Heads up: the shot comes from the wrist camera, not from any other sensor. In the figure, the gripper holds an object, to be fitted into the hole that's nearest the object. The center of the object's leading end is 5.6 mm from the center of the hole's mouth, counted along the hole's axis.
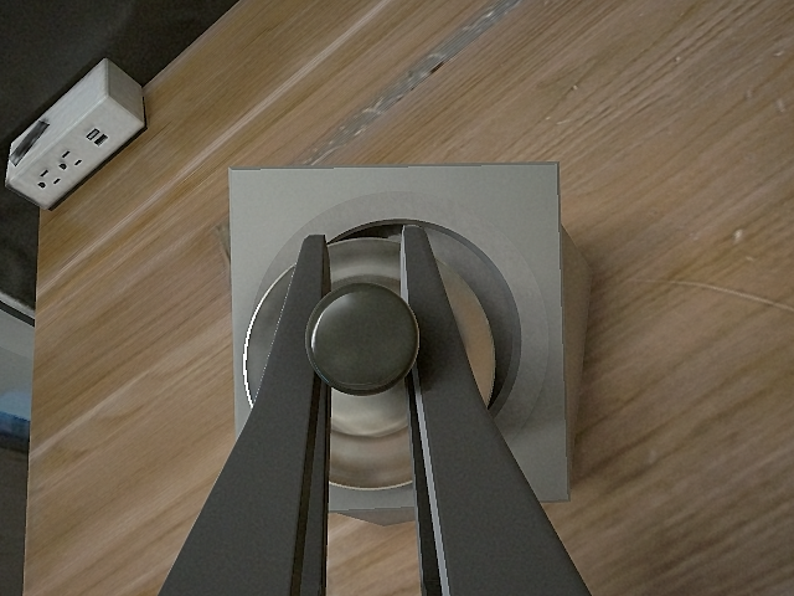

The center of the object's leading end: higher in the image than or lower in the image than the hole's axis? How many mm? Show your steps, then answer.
Leading end at (370, 361), hole at (400, 341)
Gap along the axis ≈ 5.6 mm
Pushed straight in, it lands at (370, 359)
Its miss has a component of 18.5 px down in the image
Scale that way ≈ 3.11 px/mm
Offset = 18.5 / 3.11 = 5.9 mm
Answer: 5.9 mm lower
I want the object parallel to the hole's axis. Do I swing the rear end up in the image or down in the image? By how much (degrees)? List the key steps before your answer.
Leading end at (370, 361)
50 mm back along its center line: (367, 356)
If it were straight, that would be at (373, 378)
The difference has a component of 21.5 px up in the image
At about 4.24 px/mm, that's 21.5 / 4.24 = 5.1 mm
Its rear end leans asin(5.1 / 50) = 6° that way, so its leading end points down in the image
Answer: 6 deg down
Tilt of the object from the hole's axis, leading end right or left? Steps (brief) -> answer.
Leading end at (370, 361)
50 mm back along its center line: (367, 356)
If it were straight, that would be at (373, 378)
The difference has a component of 5.9 px left
At about 4.24 px/mm, that's 5.9 / 4.24 = 1.4 mm
Its rear end leans asin(1.4 / 50) = 2° that way, so its leading end points right
Answer: right
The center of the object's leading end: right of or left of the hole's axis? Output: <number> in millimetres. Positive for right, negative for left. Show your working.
Leading end at (370, 361), hole at (400, 341)
Gap along the axis ≈ 5.6 mm
Pushed straight in, it lands at (370, 359)
Its miss has a component of 30.7 px left
Scale that way ≈ 3.1 px/mm
Offset = 30.7 / 3.1 = 9.9 mm
Answer: -9.9
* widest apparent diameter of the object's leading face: 251 px
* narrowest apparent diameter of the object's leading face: 248 px
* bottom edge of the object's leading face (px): (370, 489)
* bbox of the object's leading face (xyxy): [245, 239, 493, 488]
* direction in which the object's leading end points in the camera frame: [-0.03, 0.12, 0.99]
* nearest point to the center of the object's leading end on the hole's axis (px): (401, 342)
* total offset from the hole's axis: 11.6 mm
